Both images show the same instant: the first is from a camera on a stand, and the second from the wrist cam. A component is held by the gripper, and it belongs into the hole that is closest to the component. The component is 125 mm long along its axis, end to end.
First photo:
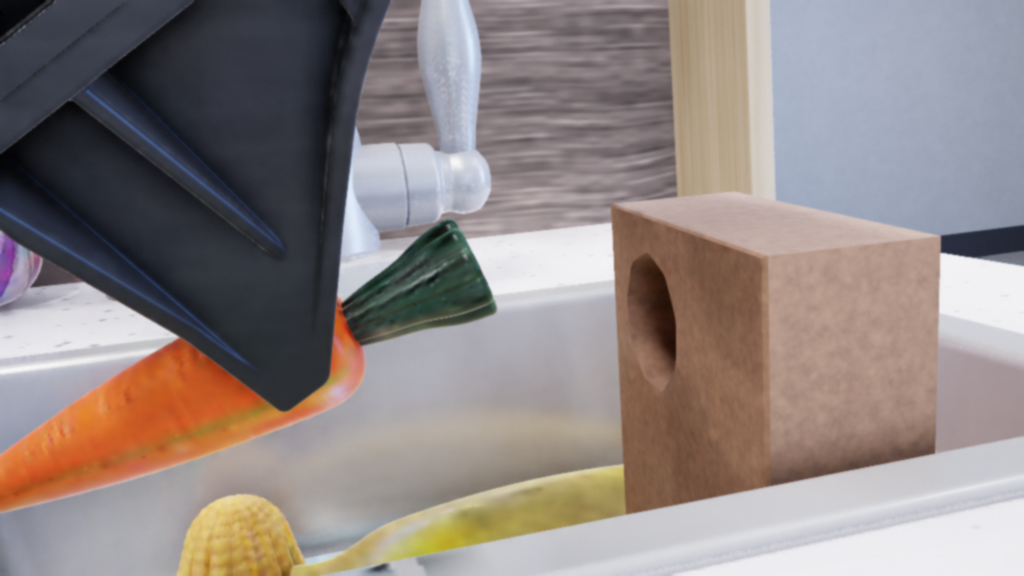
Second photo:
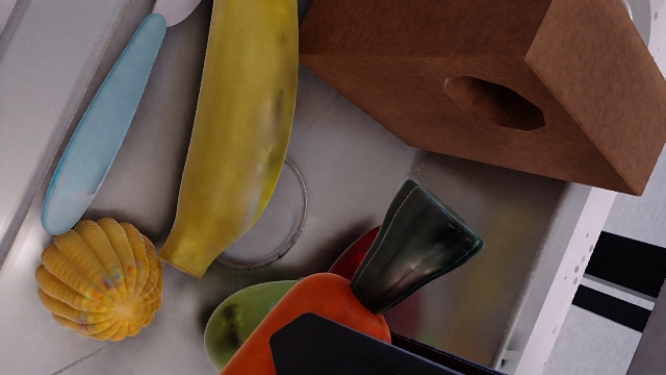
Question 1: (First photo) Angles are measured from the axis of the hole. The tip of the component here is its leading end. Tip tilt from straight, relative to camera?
10° toward the camera.
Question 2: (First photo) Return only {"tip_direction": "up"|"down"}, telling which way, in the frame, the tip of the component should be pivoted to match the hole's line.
{"tip_direction": "down"}
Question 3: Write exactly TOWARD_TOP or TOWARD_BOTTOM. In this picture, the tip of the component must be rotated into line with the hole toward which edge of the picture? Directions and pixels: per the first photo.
TOWARD_BOTTOM
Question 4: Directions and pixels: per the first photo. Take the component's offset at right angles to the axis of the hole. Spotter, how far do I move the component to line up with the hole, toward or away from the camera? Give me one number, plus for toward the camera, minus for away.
+10.5 mm
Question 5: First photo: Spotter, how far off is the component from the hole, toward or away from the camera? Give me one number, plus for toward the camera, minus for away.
-10.5 mm
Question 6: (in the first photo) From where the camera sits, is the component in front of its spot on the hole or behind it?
behind
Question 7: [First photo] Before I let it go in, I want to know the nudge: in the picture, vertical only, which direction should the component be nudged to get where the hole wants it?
Down
